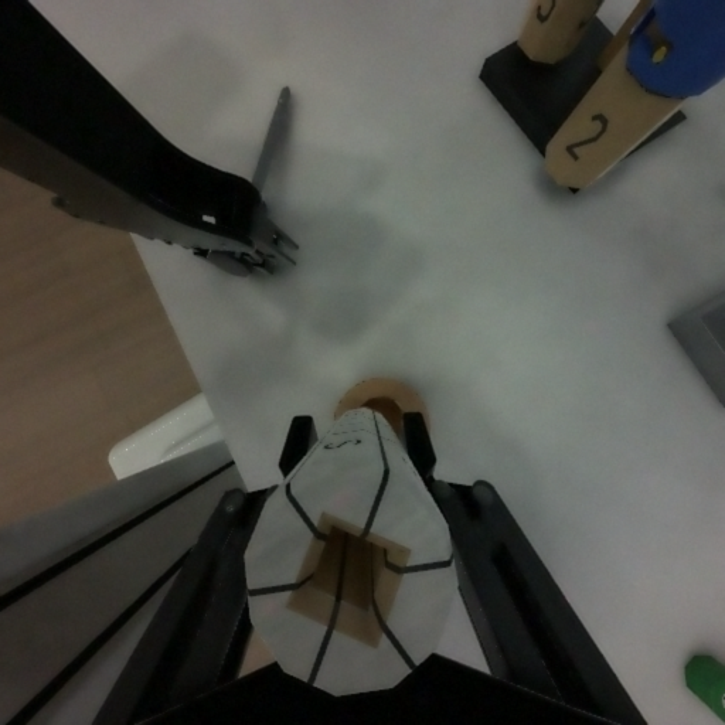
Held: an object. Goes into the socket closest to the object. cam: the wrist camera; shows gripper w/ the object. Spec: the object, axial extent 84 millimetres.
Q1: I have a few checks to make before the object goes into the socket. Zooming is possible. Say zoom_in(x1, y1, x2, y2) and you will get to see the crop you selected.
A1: zoom_in(230, 380, 490, 640)
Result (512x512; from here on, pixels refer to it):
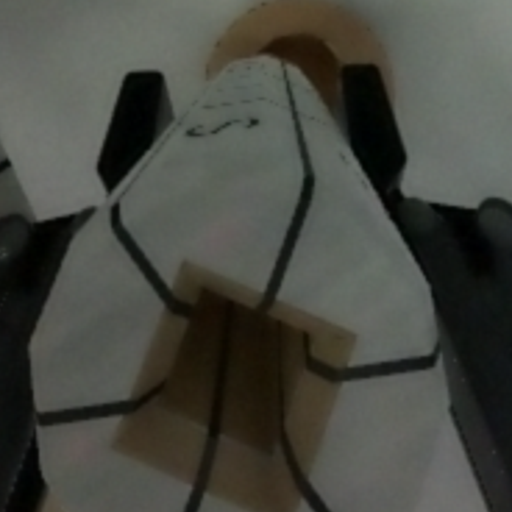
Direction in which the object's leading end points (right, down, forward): [0.02, 0.09, 1.00]
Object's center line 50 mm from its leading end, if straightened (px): (259, 191)

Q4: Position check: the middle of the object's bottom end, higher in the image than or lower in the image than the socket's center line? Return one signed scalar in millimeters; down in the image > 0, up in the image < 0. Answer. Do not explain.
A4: 2

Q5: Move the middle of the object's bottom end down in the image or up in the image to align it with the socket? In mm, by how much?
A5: Up, 2 mm
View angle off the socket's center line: 11°
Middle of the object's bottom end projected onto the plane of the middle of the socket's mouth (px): (260, 101)
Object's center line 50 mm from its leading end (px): (253, 192)
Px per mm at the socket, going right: 3.5

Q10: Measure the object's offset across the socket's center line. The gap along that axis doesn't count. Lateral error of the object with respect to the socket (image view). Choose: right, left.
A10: Left

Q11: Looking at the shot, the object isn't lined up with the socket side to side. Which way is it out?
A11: Left
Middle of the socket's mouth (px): (299, 92)
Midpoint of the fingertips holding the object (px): (254, 107)
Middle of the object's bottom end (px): (260, 112)
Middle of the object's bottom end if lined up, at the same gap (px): (303, 102)

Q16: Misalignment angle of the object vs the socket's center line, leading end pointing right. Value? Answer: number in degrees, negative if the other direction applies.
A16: 1

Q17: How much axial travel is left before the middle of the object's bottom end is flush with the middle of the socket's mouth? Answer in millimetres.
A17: Hard to tell when looking along the axis: roughly 12 to 27 mm. A look from the side would settle it.
